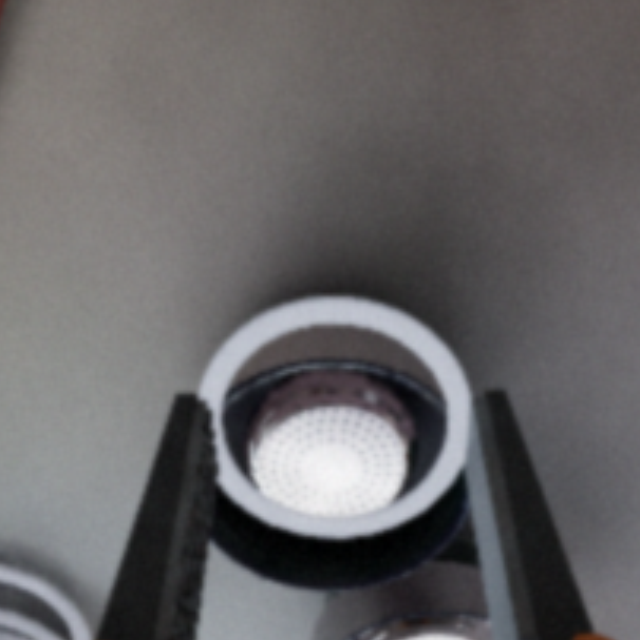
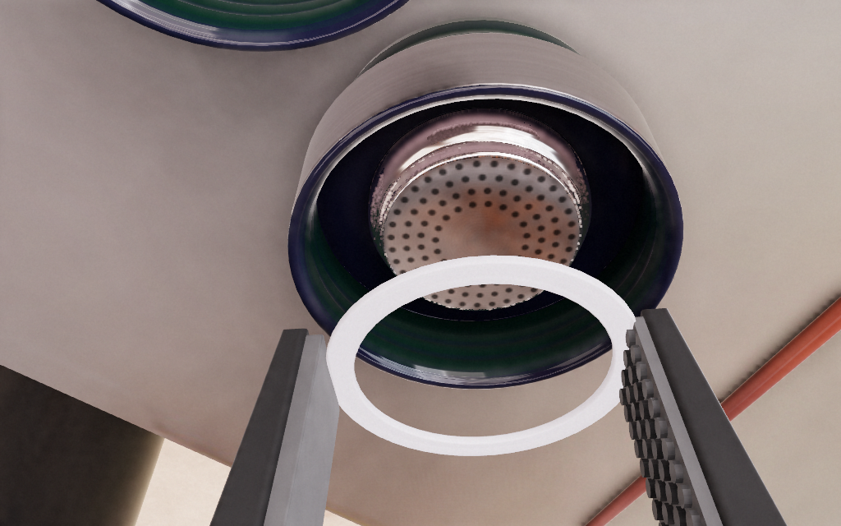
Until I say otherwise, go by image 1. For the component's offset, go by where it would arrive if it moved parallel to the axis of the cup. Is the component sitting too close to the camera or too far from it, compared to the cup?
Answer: Too close

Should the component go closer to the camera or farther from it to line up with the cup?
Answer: Farther

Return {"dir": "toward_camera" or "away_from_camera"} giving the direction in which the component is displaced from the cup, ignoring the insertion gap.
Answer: {"dir": "toward_camera"}

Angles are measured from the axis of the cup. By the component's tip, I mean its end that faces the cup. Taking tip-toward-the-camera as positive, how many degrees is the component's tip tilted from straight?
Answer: -3.9 degrees

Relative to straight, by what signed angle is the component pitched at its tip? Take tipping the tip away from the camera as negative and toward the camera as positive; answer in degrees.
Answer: -3.9°

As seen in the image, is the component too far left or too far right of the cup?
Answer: Too far right
